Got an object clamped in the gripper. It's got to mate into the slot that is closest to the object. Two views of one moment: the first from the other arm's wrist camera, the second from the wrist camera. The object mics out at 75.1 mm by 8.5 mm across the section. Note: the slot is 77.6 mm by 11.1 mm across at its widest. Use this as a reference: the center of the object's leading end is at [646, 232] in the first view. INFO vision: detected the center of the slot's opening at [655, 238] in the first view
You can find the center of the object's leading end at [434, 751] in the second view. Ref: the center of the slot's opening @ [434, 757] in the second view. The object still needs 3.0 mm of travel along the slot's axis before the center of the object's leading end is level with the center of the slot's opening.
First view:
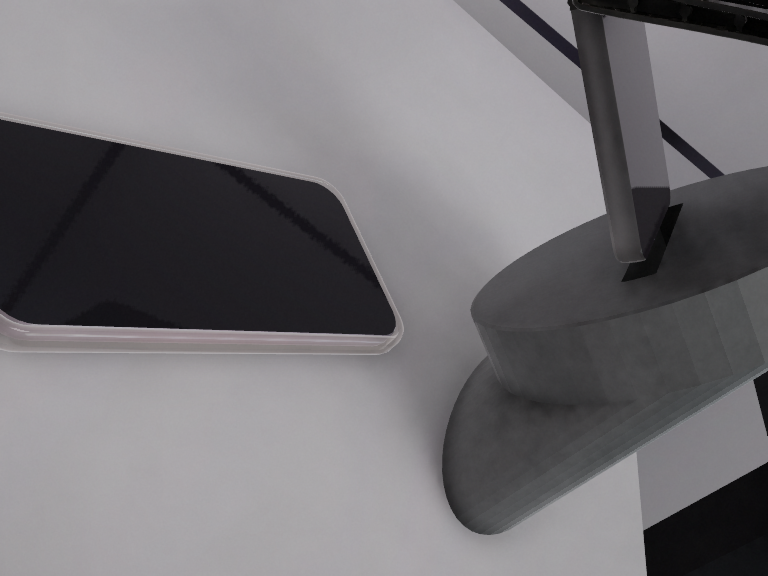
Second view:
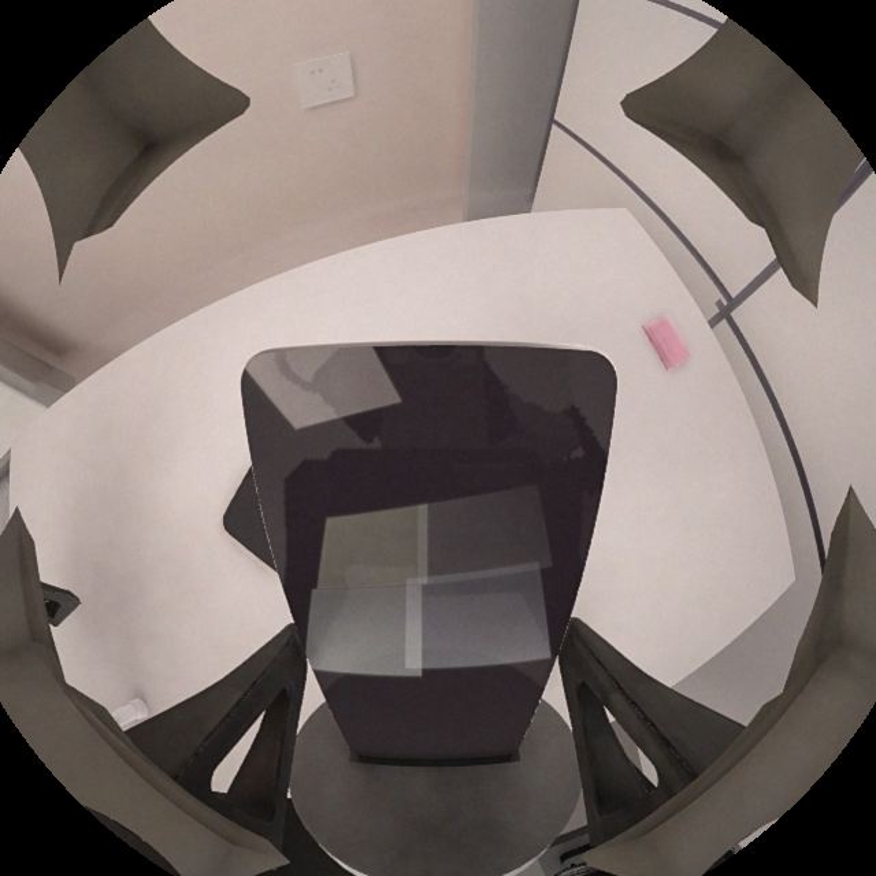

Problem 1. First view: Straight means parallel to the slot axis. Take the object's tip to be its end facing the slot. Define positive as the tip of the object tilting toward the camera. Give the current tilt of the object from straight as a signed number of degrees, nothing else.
-2
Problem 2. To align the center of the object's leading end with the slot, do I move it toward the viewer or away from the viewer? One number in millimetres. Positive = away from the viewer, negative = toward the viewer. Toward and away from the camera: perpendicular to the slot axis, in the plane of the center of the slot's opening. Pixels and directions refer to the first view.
0
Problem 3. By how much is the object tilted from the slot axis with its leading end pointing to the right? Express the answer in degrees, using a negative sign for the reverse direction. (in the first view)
-10
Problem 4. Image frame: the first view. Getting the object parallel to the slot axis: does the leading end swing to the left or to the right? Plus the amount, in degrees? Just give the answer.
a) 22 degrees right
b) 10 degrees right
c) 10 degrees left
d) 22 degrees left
b
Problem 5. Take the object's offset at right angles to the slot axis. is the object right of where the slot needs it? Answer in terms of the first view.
no
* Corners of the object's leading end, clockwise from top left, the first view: [647, 206], [671, 203], [645, 264], [617, 267]
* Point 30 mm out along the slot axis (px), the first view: [625, 156]
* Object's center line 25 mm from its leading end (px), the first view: [635, 161]
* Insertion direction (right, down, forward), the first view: [0.39, 0.90, 0.20]
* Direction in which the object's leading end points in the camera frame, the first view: [0.24, 0.93, 0.28]
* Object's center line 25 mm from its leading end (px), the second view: [433, 731]
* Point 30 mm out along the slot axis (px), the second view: [433, 724]
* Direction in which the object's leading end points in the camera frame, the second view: [0.00, 0.95, 0.31]
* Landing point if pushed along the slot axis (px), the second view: [434, 754]
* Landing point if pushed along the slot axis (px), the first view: [649, 240]
